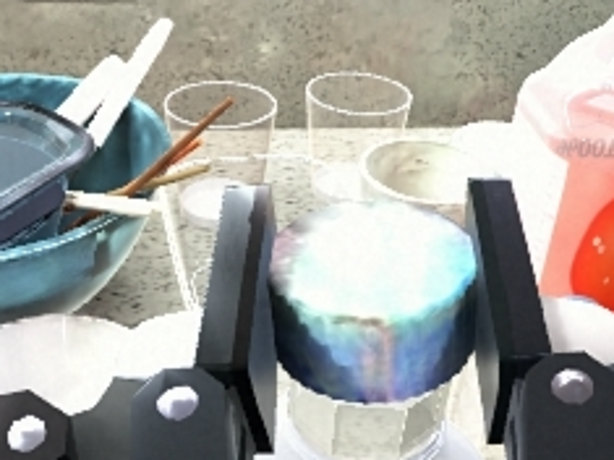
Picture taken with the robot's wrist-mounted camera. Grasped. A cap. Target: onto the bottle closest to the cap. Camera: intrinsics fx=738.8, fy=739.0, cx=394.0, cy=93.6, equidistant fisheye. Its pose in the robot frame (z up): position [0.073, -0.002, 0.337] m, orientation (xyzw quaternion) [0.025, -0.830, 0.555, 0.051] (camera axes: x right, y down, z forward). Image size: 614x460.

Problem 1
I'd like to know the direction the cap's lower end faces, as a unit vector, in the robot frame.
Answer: [-0.12, 0.01, -0.99]

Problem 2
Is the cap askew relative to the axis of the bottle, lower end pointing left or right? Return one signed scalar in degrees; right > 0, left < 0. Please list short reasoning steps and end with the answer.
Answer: Lower end at (373, 332)
10 mm back along its center line: (372, 283)
If it were straight, that would be at (379, 284)
The difference has a component of 7.7 px left
At about 6.44 px/mm, that's 7.7 / 6.44 = 1.2 mm
Its top leans asin(1.2 / 10) = 7° that way, so its lower end points right
Final answer: 7

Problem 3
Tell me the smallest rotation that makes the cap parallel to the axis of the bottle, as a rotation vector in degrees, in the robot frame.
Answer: [-1, -7, 0]

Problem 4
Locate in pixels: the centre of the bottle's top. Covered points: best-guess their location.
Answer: (372, 350)

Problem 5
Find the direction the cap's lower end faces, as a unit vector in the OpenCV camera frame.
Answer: [0.01, 0.93, 0.37]

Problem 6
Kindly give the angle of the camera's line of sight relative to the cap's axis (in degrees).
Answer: 50°

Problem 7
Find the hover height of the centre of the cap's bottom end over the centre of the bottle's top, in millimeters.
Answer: 4.5 mm

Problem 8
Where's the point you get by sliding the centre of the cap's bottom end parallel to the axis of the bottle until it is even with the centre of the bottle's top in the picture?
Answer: (370, 352)
